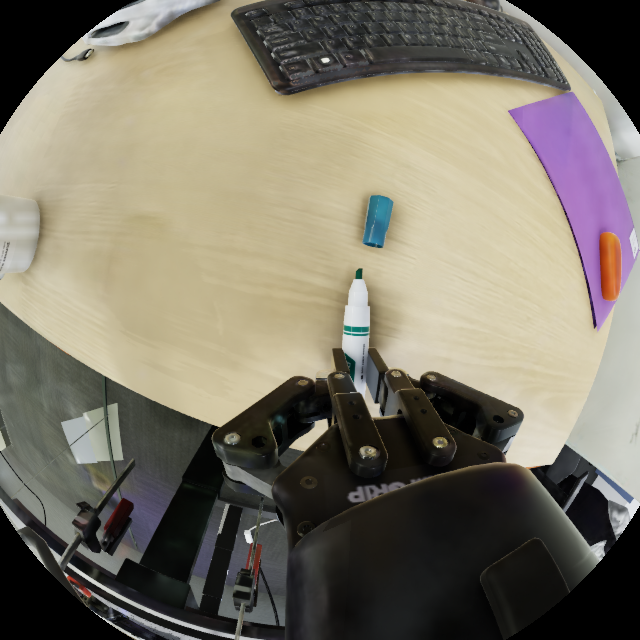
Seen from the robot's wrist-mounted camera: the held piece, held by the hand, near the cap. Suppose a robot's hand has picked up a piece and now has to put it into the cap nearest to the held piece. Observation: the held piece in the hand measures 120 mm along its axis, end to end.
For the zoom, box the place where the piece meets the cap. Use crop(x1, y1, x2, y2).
crop(310, 200, 410, 300)
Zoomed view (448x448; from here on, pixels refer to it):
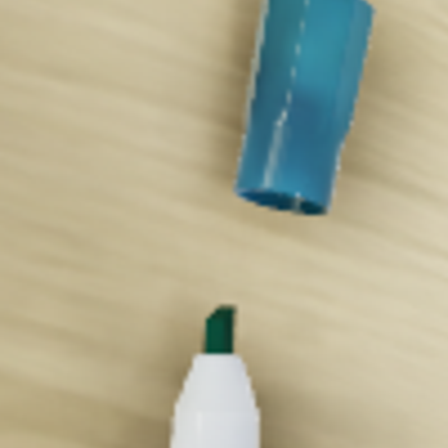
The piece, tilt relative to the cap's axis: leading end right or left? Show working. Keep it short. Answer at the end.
Leading end at x=223, y=304
20 mm back along its center line: x=217, y=442
If it were straight, that would be at x=194, y=439
The difference has a component of 23.0 px right
At about 6.92 px/mm, that's 23.0 / 6.92 = 3.3 mm
Its back end leans asin(3.3 / 20) = 9° that way, so its leading end points left
Answer: left
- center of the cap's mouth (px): x=281, y=202
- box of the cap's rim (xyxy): [238, 190, 324, 214]
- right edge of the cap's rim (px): x=324, y=212
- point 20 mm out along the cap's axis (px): x=254, y=333
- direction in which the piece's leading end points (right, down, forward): [0.04, -0.99, -0.12]
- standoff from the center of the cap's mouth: 17.0 mm
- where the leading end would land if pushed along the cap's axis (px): x=245, y=191
